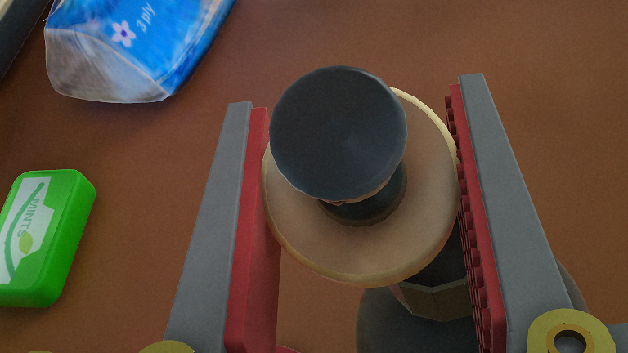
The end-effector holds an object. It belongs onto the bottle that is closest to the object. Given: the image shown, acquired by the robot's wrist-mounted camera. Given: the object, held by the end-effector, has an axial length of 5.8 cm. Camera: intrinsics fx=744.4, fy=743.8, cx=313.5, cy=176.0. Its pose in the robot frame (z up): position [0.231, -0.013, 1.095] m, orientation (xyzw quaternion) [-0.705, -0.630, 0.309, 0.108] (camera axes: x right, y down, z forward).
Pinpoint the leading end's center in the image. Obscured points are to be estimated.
(367, 198)

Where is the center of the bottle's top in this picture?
(432, 234)

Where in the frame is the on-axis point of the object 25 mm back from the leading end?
(357, 176)

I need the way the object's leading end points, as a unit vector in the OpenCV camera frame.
[0.14, 0.19, 0.97]

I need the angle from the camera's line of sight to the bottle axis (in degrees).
30

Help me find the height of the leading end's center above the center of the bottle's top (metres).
0.0355

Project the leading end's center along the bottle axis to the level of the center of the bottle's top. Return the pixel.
(402, 272)

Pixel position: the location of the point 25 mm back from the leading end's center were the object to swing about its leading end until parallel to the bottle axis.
(334, 128)

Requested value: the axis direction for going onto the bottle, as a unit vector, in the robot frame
[0.00, 0.00, -1.00]

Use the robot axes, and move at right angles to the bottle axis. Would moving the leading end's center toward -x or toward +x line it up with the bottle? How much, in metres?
0.0093 m -x

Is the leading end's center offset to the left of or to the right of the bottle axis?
Left

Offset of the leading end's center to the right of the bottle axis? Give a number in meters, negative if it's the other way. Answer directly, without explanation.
-0.0107

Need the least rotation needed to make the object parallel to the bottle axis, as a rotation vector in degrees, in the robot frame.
[8, -24, 0]

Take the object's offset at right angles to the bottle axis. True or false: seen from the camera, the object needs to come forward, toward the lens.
False

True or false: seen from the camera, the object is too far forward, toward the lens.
True

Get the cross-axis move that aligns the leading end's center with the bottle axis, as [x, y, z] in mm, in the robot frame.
[-9.3, 8.6, 0.0]

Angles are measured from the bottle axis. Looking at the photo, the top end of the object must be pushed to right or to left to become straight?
left

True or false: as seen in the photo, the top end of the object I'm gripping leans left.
False

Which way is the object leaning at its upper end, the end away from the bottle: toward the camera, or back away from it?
Toward the camera

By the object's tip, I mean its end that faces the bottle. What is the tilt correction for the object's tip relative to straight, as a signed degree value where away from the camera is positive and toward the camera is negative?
-25°
